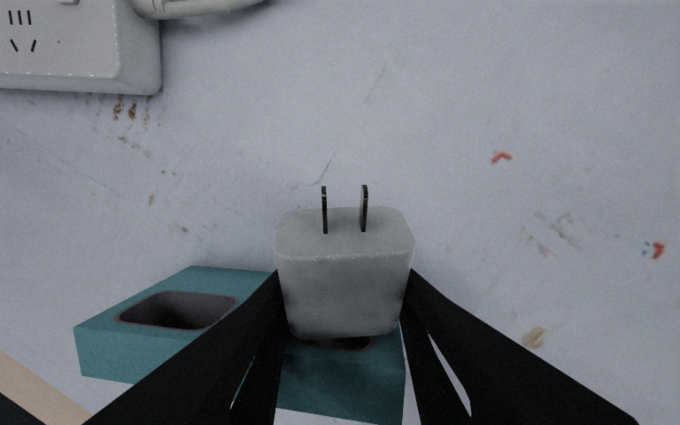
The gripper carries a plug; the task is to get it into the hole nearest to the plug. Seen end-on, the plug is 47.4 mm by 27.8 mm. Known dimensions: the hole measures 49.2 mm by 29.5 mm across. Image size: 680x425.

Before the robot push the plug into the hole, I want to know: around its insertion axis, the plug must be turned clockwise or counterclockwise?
Clockwise
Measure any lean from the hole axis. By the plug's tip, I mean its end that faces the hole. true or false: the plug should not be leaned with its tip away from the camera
true
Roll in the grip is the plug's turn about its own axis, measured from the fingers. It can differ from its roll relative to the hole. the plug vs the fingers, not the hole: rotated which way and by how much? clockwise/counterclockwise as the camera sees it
counterclockwise, 3°
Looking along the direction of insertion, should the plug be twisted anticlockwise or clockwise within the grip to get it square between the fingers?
clockwise
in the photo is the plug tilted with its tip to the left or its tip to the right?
right
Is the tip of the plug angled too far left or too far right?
Too far right
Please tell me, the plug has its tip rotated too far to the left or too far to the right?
Too far to the right.
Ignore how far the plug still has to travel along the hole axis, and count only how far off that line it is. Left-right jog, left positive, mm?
11 mm
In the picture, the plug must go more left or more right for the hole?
More left
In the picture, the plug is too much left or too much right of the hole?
Too much right
